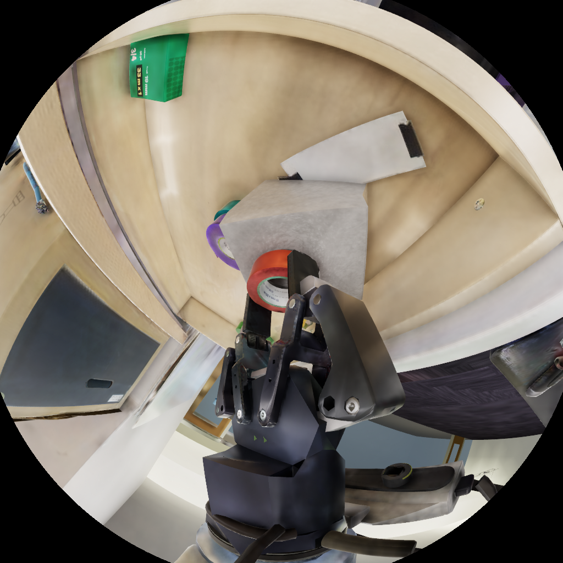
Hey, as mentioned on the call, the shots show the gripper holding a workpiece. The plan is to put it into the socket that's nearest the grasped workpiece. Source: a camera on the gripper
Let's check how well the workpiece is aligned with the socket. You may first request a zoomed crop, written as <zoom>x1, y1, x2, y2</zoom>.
<zoom>220, 200, 340, 320</zoom>
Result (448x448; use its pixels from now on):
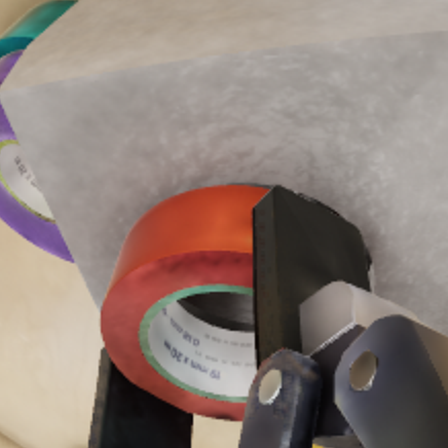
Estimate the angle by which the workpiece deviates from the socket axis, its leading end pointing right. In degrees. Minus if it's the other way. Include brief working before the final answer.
Leading end at x=240, y=280
10 mm back along its center line: x=235, y=315
If it were straight, that would be at x=235, y=315
The difference has a component of 0.4 px right
At about 4.91 px/mm, that's 0.4 / 4.91 = 0.1 mm
Its tail end leans asin(0.1 / 10) = 1° that way, so its leading end points left
So: -1
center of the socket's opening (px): x=251, y=281
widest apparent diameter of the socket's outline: 246 px
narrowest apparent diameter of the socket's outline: 176 px
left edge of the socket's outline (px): x=128, y=262
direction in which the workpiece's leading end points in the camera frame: [0.12, -0.73, 0.67]
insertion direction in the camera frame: [0.13, -0.73, 0.67]
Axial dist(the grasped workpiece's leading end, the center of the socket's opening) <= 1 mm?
yes
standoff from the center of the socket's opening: 0.9 mm
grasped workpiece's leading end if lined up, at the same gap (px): x=250, y=284
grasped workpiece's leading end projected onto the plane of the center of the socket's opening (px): x=241, y=277
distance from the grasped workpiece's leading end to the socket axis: 2.4 mm
